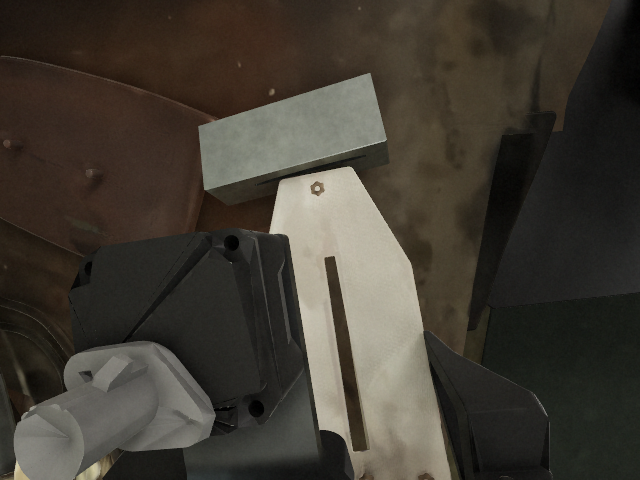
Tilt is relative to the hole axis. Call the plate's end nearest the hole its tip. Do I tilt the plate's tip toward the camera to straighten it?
No.

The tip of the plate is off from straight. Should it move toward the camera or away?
away

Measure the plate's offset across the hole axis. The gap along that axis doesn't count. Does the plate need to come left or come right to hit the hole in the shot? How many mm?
Left, 2 mm

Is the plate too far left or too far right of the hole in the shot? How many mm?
Right, 2 mm

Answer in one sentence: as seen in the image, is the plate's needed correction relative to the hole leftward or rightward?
Its needed correction is leftward.
